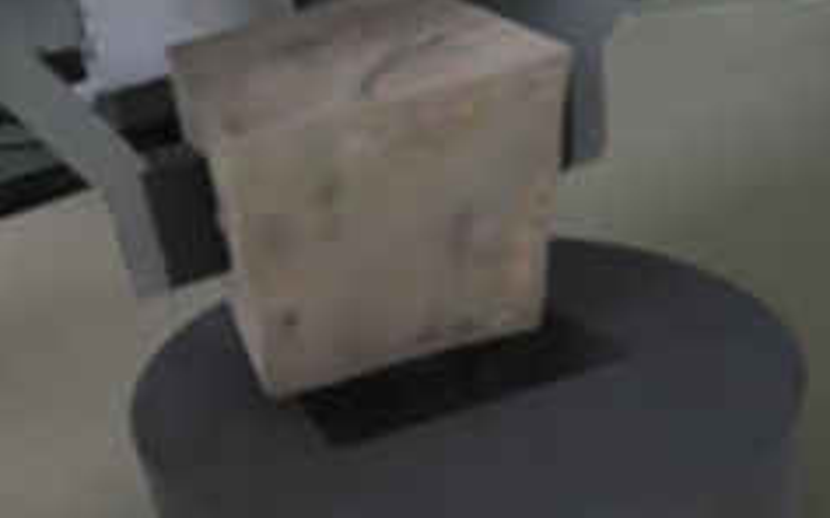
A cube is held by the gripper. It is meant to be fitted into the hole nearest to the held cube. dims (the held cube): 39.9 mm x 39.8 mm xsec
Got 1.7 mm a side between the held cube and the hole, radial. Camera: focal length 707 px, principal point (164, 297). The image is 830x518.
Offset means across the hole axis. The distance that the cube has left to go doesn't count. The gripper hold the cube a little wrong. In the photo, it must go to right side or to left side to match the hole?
Right side
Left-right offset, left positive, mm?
7.7 mm
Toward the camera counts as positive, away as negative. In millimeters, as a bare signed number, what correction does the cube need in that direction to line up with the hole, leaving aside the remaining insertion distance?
3.4
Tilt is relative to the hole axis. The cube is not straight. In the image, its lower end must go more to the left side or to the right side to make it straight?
right
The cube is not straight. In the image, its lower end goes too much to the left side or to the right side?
left
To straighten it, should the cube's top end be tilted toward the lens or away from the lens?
Away from the lens, 14 degrees.
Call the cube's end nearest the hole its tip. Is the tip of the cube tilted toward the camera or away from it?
away
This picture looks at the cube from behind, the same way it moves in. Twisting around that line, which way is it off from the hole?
Clockwise.
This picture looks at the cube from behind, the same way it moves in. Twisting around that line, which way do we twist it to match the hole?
Counterclockwise.
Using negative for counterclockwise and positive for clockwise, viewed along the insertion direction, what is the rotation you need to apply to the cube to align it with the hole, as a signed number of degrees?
-3°
